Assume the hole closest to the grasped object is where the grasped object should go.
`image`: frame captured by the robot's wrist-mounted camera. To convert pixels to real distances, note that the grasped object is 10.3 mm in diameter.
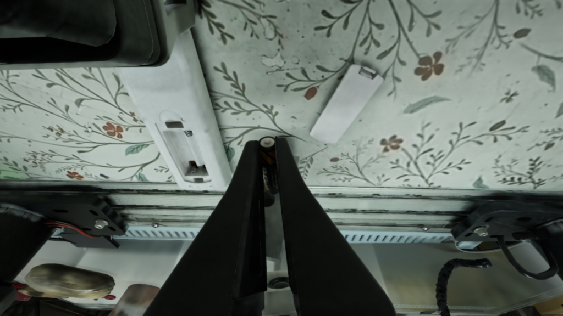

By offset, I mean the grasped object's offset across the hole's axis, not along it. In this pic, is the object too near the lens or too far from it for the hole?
Too far
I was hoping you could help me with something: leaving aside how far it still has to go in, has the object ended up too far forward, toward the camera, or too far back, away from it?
back
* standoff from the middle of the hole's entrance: 9.2 mm
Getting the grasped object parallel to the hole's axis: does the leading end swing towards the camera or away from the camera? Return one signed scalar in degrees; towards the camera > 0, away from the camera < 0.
-8
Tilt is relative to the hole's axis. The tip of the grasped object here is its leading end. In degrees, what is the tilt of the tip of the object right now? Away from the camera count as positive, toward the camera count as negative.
-8°
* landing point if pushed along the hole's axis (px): (274, 194)
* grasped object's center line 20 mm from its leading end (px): (270, 170)
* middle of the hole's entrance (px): (266, 199)
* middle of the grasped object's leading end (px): (273, 188)
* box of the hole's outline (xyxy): [258, 191, 274, 206]
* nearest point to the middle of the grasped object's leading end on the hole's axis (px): (265, 193)
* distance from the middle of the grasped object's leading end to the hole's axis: 6.3 mm
